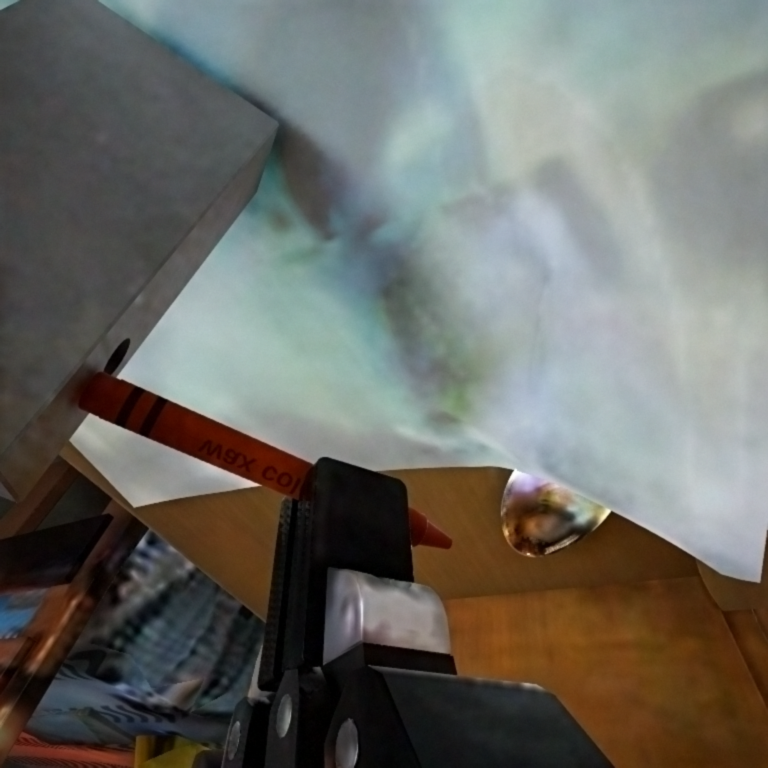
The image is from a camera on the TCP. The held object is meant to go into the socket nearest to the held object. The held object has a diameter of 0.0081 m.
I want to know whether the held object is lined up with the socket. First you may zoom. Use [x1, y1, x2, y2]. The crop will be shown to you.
[0, 220, 310, 530]
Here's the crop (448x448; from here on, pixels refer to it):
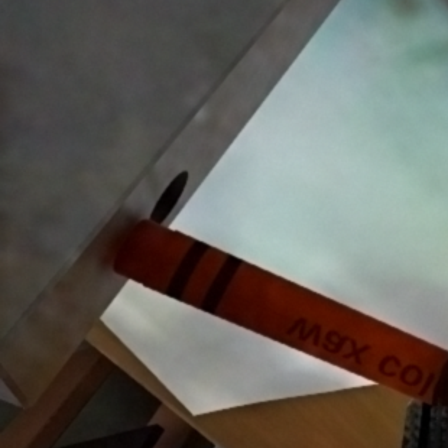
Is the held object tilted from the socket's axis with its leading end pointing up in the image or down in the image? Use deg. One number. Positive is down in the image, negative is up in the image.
2
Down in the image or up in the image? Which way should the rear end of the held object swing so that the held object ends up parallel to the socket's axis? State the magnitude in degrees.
2 deg down
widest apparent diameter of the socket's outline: 71 px
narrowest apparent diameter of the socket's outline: 17 px
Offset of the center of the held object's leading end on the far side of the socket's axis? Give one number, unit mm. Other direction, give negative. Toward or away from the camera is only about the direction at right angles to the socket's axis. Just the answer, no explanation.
-7
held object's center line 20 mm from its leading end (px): [279, 309]
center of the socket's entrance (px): [168, 200]
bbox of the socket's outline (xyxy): [147, 170, 188, 231]
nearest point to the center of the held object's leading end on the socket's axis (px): [171, 202]
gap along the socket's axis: 0 mm
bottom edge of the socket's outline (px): [148, 231]
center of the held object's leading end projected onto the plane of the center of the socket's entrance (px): [125, 242]
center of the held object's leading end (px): [128, 244]
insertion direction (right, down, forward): [-0.85, -0.48, -0.24]
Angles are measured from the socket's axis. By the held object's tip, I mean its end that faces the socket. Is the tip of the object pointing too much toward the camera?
Yes
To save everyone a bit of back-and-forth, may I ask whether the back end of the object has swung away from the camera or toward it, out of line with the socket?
Away
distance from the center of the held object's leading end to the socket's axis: 10 mm
